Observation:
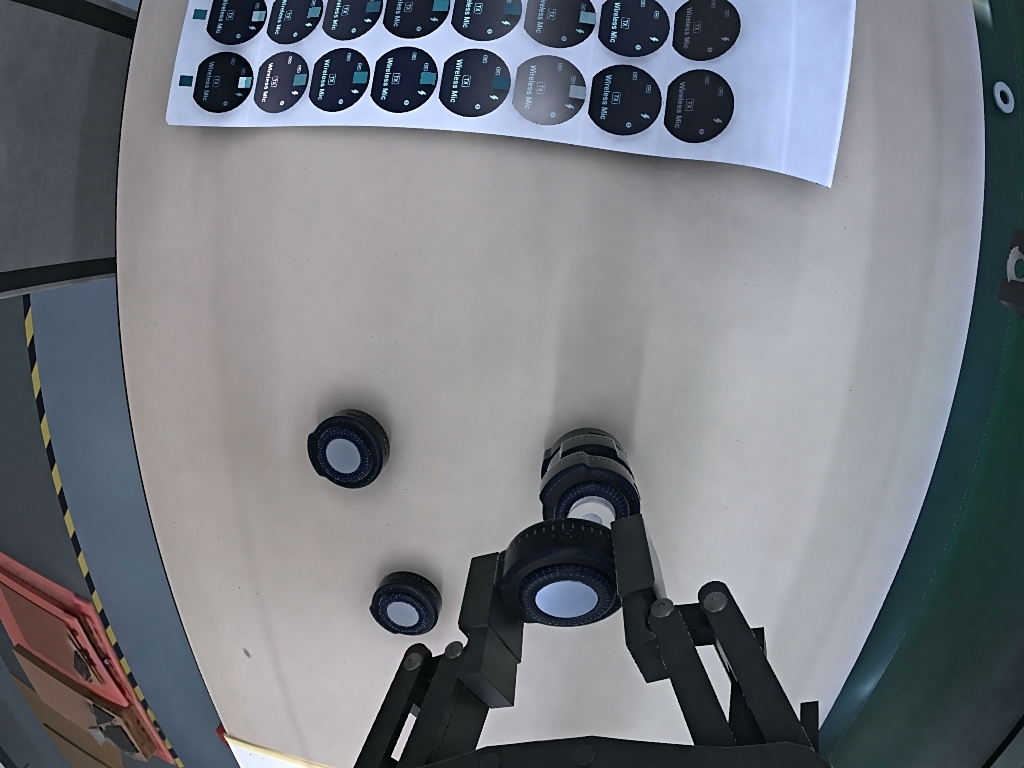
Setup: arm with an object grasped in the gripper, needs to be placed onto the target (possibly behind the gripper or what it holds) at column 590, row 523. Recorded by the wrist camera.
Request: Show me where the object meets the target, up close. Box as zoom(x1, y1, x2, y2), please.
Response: zoom(470, 420, 690, 640)
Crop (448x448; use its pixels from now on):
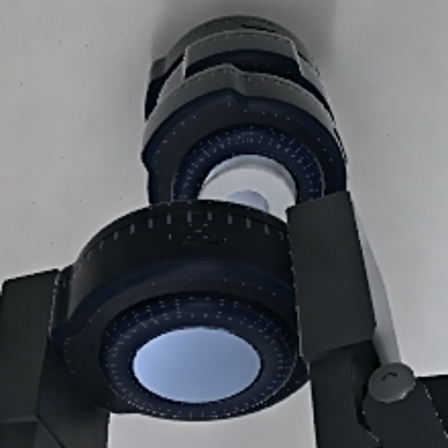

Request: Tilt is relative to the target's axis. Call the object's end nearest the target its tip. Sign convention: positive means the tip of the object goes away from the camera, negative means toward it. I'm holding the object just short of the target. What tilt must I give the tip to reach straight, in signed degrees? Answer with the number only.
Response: 14.2

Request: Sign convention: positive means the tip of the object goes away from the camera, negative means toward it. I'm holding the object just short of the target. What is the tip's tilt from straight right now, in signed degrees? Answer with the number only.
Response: -14.2

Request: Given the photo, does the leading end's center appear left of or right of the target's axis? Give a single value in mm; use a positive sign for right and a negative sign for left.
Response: -7.4

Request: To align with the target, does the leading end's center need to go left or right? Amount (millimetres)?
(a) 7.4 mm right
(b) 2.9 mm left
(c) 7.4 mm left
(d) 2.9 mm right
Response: a

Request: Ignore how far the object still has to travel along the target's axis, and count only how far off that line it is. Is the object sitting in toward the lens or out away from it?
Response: in

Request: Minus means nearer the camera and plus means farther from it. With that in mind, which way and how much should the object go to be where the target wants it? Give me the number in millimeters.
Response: +5.9 mm

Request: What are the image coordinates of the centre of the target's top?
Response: (245, 211)

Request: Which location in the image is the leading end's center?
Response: (189, 287)

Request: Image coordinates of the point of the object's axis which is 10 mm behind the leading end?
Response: (189, 353)

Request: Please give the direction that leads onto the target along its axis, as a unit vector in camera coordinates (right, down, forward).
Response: [0.10, -0.26, 0.96]

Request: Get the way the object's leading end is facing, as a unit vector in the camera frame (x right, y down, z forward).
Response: [0.08, -0.49, 0.87]

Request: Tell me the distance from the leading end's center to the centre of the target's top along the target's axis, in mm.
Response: 27.2

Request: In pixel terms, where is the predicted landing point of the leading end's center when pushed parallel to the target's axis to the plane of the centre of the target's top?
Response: (191, 177)
